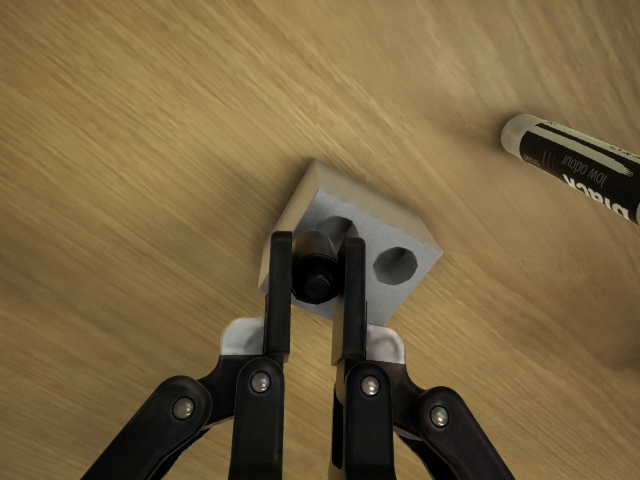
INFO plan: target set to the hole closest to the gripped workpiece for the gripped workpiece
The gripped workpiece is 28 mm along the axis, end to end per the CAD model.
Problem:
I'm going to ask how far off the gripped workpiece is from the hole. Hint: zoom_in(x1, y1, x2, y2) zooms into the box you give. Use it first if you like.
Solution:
zoom_in(240, 170, 390, 320)
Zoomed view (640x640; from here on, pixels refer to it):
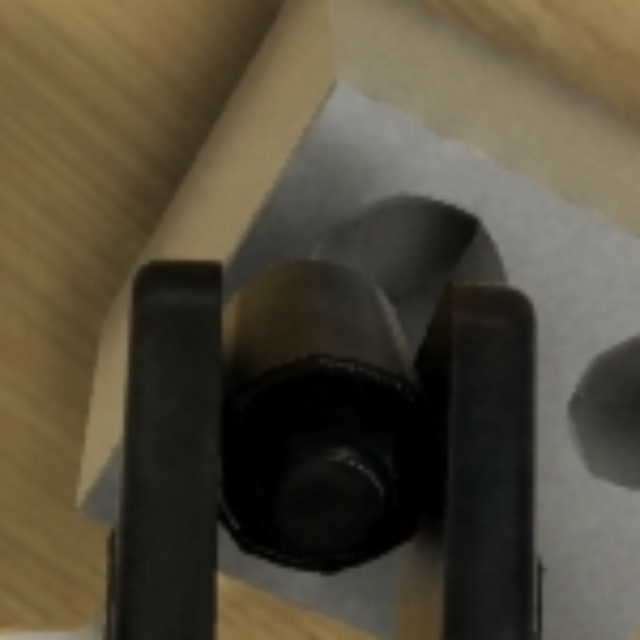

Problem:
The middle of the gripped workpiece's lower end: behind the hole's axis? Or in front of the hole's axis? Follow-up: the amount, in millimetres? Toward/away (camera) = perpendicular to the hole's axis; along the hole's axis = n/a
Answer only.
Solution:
in front, 2 mm

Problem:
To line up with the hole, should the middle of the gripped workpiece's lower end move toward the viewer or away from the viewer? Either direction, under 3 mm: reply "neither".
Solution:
neither

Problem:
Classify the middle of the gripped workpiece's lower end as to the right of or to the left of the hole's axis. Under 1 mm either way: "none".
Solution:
left

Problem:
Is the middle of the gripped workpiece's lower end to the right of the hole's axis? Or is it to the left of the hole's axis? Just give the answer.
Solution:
left

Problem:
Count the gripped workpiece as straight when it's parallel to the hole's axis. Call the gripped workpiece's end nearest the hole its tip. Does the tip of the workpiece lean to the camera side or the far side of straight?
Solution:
It leans to the far side, by 6°.
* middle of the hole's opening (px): (404, 287)
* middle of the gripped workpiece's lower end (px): (308, 345)
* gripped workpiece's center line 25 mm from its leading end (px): (325, 486)
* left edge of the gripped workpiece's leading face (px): (215, 358)
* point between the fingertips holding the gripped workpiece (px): (330, 319)
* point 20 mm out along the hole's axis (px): (426, 401)
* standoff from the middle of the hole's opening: 12 mm
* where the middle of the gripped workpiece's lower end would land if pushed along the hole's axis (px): (303, 279)
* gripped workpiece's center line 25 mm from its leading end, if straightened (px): (320, 516)
